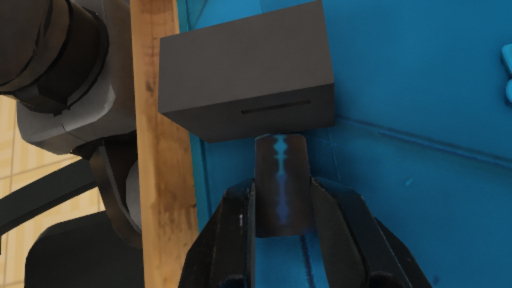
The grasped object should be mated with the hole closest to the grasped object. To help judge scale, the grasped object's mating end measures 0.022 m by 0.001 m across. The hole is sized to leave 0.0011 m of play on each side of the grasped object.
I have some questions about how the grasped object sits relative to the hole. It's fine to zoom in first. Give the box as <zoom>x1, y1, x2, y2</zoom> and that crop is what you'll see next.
<zoom>140, 78, 350, 288</zoom>
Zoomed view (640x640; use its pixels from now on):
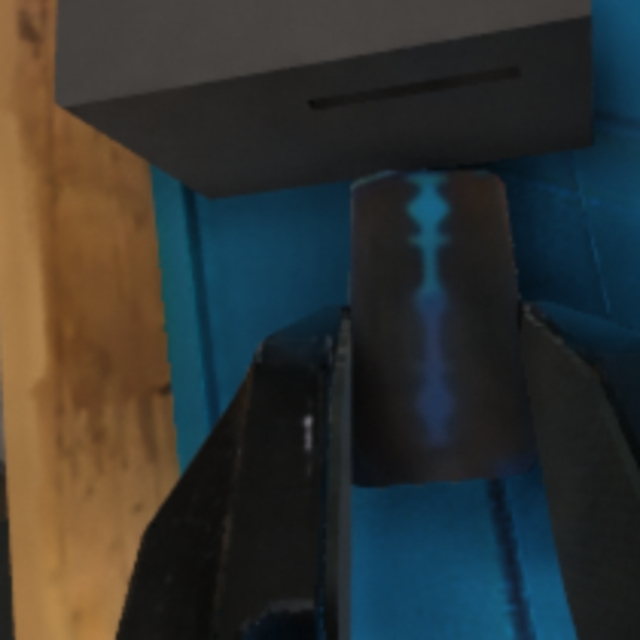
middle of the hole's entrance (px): (412, 89)
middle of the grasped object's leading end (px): (427, 170)
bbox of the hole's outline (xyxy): [305, 65, 521, 110]
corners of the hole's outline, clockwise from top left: (305, 100), (518, 65), (521, 77), (314, 110)
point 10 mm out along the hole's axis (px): (419, 173)
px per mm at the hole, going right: 8.9
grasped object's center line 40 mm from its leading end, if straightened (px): (456, 480)
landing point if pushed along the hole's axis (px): (425, 149)

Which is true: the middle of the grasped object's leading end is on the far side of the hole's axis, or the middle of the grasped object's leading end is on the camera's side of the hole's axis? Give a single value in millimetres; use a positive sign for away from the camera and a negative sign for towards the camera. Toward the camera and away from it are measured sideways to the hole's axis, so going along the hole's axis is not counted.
21.2

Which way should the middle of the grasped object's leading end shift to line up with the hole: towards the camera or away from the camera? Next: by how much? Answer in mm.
towards, 21.2 mm

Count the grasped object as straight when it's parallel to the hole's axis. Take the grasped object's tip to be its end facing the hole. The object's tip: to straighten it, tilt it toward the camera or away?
Toward, by 9.1°.

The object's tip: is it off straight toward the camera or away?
Away, by 9.1°.

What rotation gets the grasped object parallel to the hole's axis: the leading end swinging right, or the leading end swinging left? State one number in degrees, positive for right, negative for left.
-3.0

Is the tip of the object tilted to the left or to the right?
The tip is tilted to the right.

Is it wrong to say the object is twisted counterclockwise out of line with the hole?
Yes

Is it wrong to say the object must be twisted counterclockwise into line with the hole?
No

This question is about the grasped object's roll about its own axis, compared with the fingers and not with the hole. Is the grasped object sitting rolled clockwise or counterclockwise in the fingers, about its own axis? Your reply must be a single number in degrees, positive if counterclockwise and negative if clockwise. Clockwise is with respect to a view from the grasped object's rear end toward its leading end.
0.7

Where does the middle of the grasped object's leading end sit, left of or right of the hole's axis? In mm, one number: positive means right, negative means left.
1.0
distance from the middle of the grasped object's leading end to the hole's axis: 21.3 mm
